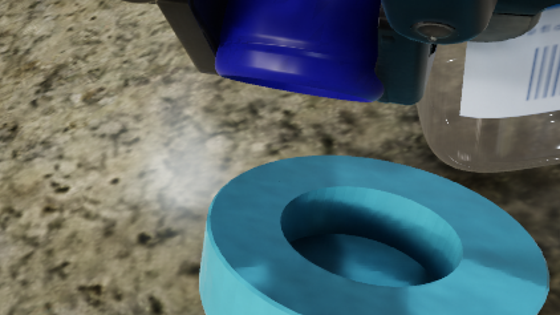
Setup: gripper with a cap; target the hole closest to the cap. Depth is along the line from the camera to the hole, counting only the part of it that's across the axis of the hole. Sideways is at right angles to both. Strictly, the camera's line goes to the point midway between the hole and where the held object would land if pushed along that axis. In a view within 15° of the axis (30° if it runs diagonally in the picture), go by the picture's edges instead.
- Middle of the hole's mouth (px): [368, 231]
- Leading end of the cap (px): [294, 88]
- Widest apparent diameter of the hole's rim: 186 px
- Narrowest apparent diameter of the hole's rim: 94 px
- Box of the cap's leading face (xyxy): [213, 73, 380, 103]
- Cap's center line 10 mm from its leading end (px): [308, 32]
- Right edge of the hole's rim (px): [462, 250]
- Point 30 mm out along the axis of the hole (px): [412, 96]
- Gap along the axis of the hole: 31 mm
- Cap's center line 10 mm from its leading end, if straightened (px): [305, 34]
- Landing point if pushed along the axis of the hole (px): [266, 226]
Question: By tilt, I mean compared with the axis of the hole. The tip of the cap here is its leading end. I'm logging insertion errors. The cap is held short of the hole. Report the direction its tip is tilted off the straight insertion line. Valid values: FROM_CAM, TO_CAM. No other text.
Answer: TO_CAM
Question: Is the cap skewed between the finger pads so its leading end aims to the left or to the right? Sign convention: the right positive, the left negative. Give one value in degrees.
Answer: 0
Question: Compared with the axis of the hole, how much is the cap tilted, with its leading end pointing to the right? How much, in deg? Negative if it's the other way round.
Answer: -1
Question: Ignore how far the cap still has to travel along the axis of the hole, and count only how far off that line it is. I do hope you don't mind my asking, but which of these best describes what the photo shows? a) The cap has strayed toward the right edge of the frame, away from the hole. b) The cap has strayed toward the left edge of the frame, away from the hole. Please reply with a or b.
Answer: b
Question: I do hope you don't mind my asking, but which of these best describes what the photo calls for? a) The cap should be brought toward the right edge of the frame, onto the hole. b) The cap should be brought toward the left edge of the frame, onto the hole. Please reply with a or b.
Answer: a
